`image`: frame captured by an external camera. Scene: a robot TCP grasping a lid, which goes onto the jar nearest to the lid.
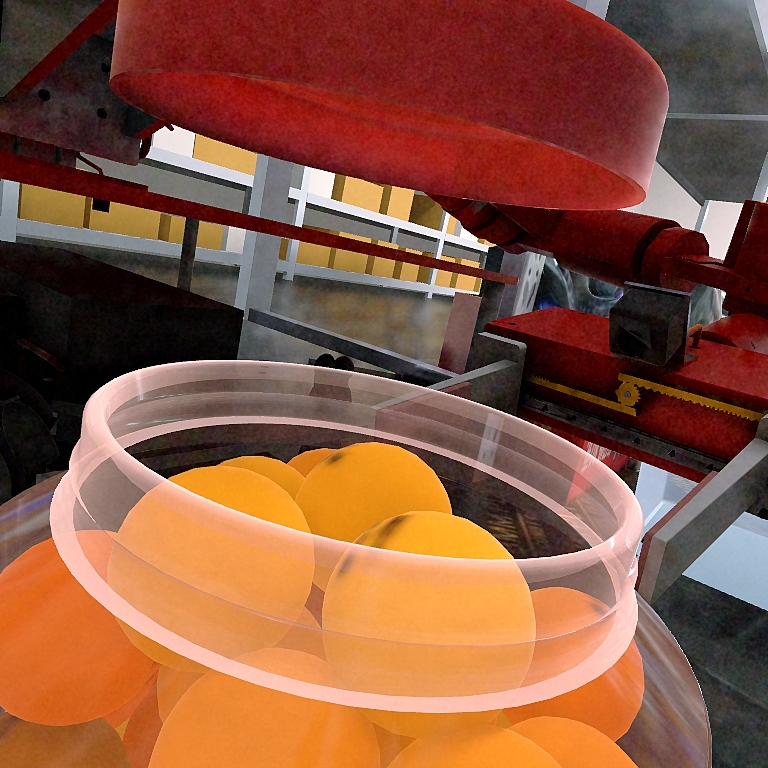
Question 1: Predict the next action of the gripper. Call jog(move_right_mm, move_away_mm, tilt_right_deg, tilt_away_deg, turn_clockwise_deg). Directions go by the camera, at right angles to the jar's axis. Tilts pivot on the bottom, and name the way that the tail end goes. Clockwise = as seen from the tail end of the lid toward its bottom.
jog(10.5, -24.4, 1, 1, 0)
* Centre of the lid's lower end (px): (383, 158)
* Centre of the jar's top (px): (372, 427)
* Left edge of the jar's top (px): (112, 375)
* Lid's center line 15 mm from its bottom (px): (394, 95)
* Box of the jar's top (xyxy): [84, 358, 645, 571]
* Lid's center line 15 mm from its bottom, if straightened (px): (395, 95)
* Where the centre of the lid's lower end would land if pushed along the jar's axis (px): (337, 394)
